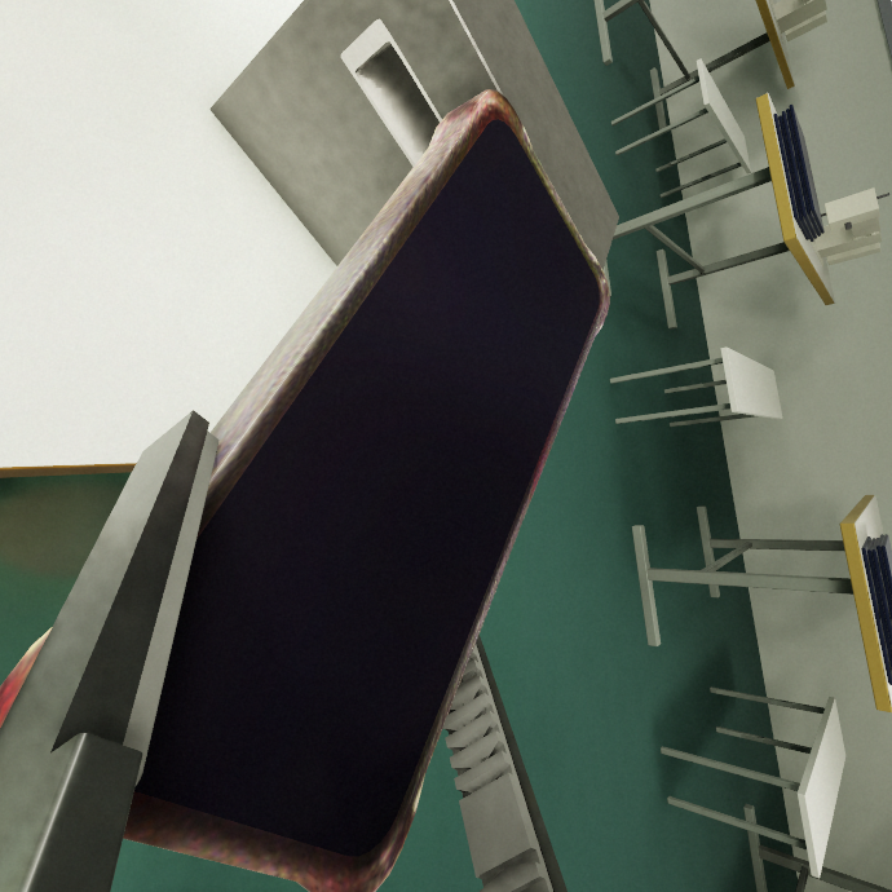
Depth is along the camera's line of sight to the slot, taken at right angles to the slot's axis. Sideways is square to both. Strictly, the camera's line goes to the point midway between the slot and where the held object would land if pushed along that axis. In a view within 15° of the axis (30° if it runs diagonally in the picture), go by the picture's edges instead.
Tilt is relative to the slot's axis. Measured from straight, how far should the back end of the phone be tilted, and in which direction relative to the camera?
9°, toward the camera

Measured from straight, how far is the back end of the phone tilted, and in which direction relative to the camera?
9°, away from the camera

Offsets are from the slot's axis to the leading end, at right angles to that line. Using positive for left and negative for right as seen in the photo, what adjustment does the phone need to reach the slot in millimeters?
+33.0 mm

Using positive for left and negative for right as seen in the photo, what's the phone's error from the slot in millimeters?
-33.0 mm
